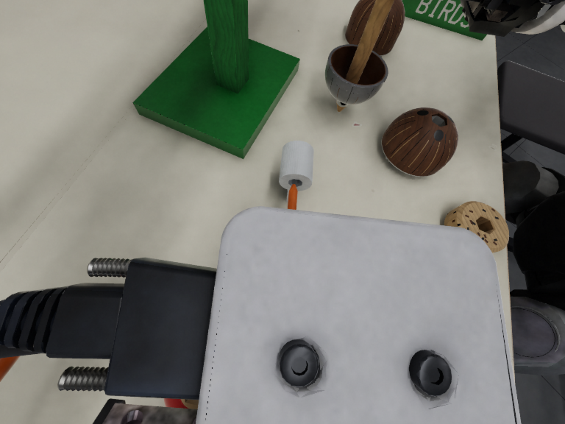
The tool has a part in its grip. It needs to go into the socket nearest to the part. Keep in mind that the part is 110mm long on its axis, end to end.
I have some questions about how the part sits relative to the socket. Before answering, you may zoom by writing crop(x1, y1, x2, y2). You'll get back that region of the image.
crop(230, 140, 330, 240)
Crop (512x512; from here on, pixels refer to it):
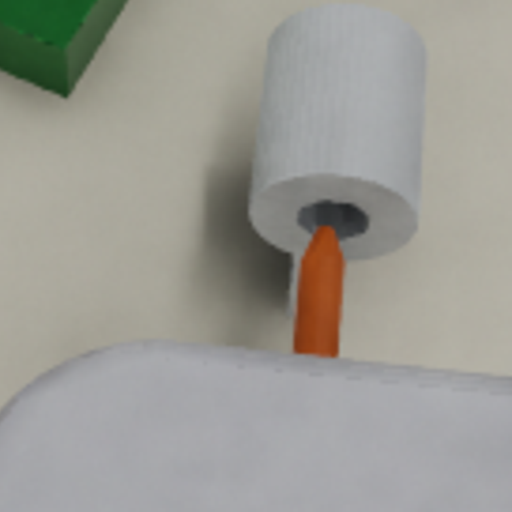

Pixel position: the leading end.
(324, 229)

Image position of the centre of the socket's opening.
(333, 220)

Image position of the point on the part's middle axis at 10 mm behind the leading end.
(320, 288)

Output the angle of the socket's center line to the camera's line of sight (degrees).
59°

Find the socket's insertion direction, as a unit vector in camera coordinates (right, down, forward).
[0.09, -0.91, 0.41]

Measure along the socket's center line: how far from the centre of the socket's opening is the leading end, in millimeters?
8.0 mm

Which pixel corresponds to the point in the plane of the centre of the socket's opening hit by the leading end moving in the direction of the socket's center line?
(328, 184)

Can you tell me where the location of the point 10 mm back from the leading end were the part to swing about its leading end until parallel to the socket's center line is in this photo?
(319, 288)

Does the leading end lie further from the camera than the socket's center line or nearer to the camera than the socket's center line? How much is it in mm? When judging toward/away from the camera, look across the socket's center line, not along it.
nearer, 10.5 mm
